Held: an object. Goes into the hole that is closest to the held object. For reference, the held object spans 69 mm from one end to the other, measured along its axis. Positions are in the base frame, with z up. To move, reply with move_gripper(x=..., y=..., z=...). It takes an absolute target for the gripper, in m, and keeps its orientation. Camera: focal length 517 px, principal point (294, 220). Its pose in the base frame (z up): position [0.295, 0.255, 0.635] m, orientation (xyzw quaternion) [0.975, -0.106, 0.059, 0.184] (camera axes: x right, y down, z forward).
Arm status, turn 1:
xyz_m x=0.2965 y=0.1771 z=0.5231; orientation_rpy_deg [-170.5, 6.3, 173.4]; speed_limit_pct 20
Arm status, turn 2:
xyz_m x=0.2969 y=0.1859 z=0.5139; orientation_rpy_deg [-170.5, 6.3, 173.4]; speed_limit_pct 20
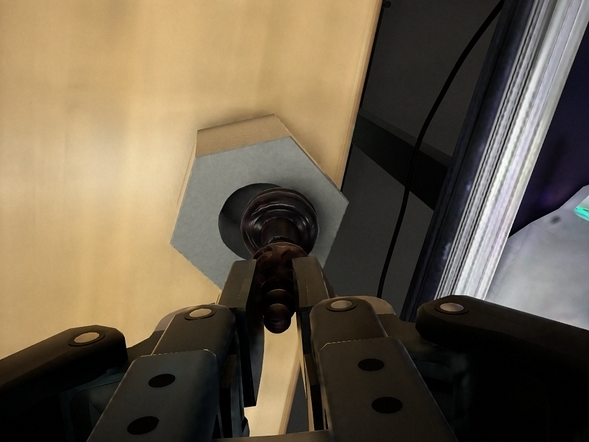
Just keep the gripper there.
move_gripper(x=0.2969, y=0.1859, z=0.5139)

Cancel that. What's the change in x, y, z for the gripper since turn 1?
x=0.0004 y=0.0088 z=-0.0092
